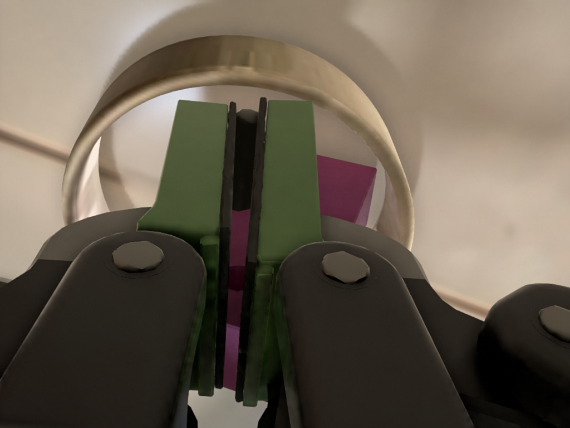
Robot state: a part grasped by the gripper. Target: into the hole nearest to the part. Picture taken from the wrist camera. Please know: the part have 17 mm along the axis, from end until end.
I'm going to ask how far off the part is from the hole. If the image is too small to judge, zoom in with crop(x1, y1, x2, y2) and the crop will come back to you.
crop(60, 40, 320, 300)
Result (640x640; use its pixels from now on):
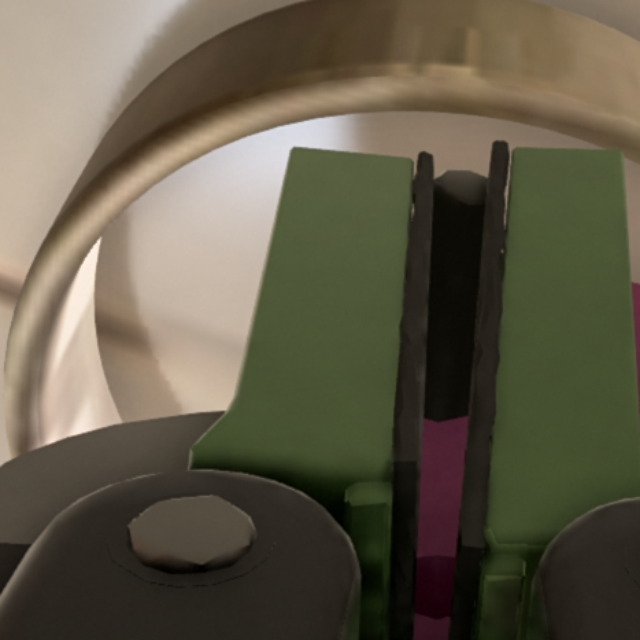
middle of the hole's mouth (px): (437, 583)
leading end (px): (437, 400)
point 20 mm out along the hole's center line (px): (439, 354)
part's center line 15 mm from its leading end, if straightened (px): (439, 205)
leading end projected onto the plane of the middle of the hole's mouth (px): (436, 547)
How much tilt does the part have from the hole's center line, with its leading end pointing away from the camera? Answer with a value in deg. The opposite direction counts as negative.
0
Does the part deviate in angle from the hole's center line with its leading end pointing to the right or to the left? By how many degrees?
left, 6 deg
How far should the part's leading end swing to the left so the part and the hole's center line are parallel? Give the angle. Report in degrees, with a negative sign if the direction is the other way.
-6
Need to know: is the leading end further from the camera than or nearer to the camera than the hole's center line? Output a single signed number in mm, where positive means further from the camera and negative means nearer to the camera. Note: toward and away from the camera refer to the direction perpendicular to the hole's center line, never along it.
3.9
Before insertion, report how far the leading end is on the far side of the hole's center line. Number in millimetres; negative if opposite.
3.9
